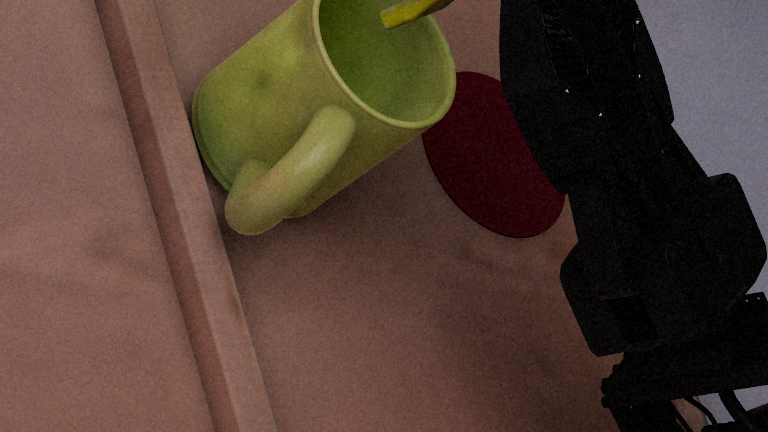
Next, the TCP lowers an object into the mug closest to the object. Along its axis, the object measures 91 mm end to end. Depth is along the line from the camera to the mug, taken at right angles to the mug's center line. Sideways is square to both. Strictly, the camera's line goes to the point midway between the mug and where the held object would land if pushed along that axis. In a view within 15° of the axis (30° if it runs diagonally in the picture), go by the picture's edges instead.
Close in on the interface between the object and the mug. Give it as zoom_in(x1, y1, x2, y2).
zoom_in(250, 0, 480, 230)
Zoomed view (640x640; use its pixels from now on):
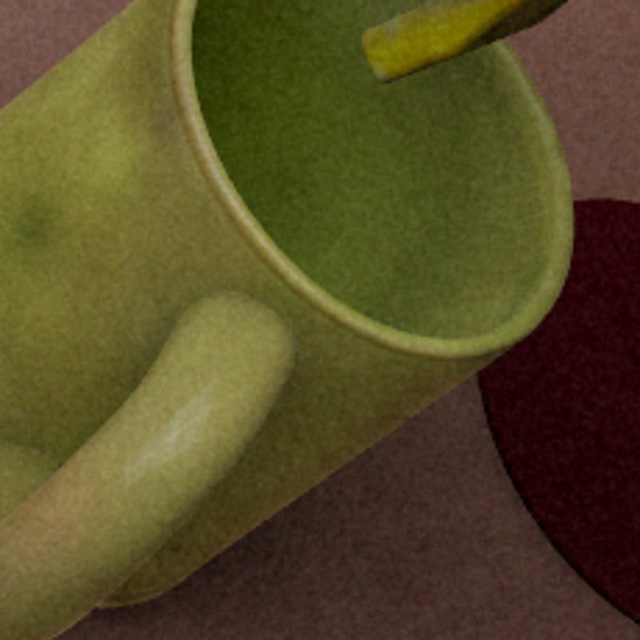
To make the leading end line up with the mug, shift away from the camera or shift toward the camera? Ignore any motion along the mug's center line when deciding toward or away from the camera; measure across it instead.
Toward
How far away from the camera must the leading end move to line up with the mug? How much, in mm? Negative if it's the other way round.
-13.0
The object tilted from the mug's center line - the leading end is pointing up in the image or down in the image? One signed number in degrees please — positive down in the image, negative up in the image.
-12
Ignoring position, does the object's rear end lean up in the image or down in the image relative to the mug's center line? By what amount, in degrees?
Down, 12°
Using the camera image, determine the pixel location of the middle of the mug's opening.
[381, 128]
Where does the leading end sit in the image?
[403, 46]
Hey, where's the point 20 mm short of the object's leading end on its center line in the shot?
[499, 8]
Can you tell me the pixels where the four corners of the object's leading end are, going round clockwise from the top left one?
[352, 36], [433, 5], [453, 56], [373, 88]
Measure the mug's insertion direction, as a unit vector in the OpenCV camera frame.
[-0.61, 0.43, 0.66]
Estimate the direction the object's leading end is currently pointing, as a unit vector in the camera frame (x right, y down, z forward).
[-0.74, 0.25, 0.63]
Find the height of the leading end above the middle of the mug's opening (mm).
2.8 mm
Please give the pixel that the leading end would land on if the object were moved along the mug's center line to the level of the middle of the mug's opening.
[392, 55]
